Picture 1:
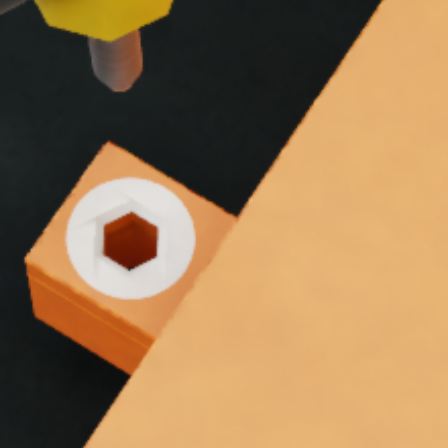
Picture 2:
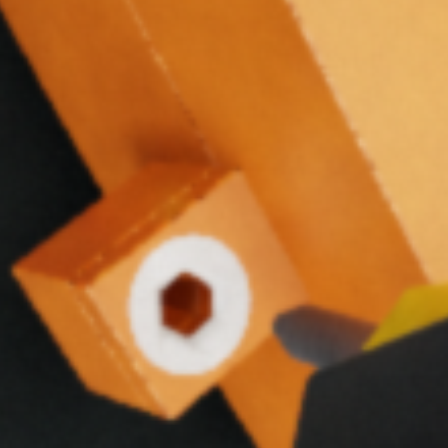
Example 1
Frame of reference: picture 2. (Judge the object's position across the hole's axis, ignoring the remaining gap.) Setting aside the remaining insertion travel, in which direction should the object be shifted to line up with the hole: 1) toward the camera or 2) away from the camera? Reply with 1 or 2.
2
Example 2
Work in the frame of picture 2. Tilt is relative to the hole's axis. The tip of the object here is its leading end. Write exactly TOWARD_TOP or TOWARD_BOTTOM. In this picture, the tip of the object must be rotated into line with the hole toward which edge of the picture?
TOWARD_BOTTOM
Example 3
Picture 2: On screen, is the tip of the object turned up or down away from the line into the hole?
up
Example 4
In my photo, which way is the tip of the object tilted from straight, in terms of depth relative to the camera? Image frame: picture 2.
Away from the camera
